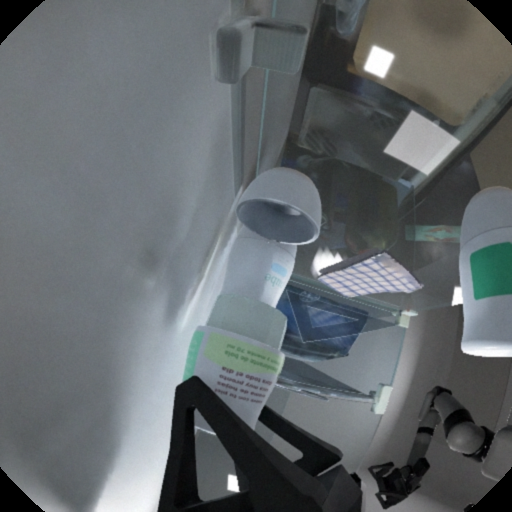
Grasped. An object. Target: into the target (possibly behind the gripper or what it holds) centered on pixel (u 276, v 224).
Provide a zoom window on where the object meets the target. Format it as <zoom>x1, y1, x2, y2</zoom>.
<zoom>140, 130, 420, 410</zoom>
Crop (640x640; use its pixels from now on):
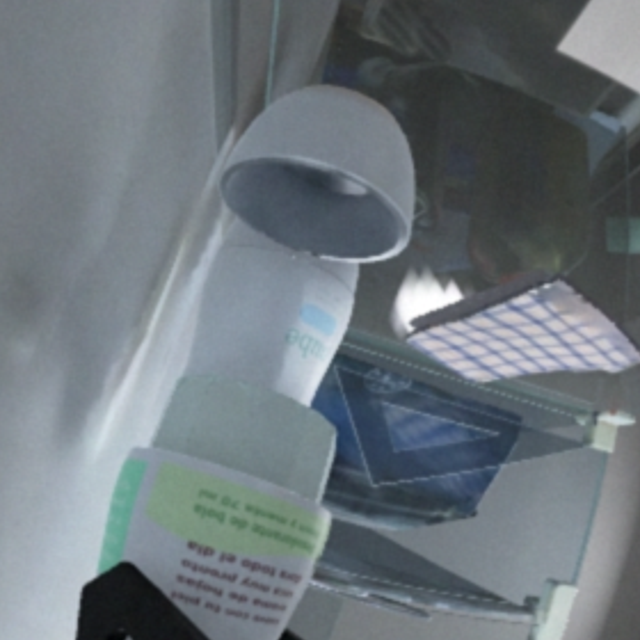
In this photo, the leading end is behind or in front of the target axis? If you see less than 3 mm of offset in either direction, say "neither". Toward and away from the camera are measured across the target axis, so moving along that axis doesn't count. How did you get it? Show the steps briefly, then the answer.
Leading end at (254, 413), target at (311, 216)
Gap along the axis ≈ 52.6 mm
Pushed straight in, it lands at (311, 241)
Its miss has a component of 24.0 px away from the viewer
Scale that way ≈ 1.52 px/mm
Offset = 24.0 / 1.52 = 15.8 mm
Answer: behind
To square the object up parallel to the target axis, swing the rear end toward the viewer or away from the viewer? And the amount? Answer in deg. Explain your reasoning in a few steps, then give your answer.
If it were straight, the object would be seen about 86° from end-on
It's seen about 74° from end-on
Its rear end leans 86 - 74 = 12° toward the viewer, so its leading end points away from the viewer
Answer: away, 12°
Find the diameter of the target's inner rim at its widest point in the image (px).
179 px
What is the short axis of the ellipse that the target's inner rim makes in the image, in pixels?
81 px
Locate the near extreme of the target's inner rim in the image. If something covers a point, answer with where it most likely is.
(325, 170)
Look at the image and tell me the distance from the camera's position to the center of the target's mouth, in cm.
14.0 cm
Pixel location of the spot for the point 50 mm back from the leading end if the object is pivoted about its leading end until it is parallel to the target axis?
(195, 585)
